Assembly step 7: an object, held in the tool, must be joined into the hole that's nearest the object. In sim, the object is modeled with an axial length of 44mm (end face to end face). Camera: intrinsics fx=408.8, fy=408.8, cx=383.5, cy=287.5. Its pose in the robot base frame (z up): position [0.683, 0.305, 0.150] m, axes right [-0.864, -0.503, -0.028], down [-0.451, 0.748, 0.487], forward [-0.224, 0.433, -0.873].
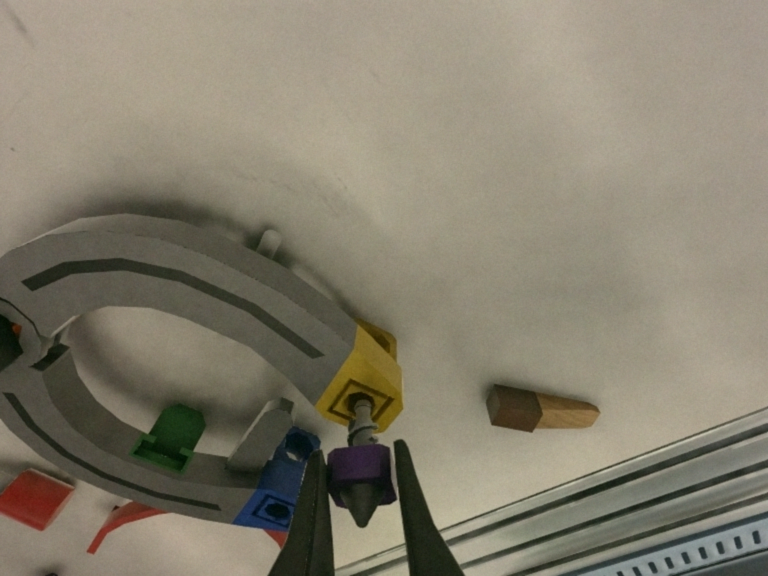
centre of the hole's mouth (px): (359, 405)
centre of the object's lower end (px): (363, 402)
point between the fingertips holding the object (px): (359, 473)
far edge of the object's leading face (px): (362, 407)
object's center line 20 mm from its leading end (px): (362, 452)
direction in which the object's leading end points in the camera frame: [-0.03, -0.64, 0.77]
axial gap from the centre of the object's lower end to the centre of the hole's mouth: 2.3 mm
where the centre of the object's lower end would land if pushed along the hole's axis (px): (363, 398)
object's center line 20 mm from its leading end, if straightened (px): (359, 445)
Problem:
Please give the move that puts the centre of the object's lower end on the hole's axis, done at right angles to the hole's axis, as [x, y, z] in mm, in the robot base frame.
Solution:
[-0.2, 3.9, 0.0]
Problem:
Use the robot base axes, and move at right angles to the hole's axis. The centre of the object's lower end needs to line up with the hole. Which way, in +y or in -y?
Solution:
+y
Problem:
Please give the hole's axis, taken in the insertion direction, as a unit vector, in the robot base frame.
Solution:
[0.00, 0.00, -1.00]
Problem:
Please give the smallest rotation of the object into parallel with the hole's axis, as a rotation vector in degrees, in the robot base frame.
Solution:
[7, 8, 0]
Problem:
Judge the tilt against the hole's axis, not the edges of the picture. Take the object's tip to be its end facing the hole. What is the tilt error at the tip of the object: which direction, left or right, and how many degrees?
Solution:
Left, 4°
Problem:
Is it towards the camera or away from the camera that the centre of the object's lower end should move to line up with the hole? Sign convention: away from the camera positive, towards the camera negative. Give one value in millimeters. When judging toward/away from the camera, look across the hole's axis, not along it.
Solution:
3.7
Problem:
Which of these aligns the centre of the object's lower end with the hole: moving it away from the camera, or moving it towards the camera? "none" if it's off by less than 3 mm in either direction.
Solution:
away
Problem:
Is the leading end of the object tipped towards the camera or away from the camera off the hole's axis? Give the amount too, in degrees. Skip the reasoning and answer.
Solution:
10 degrees towards
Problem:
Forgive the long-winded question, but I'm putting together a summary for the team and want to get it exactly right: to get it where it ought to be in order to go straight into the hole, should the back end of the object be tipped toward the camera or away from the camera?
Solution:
Toward
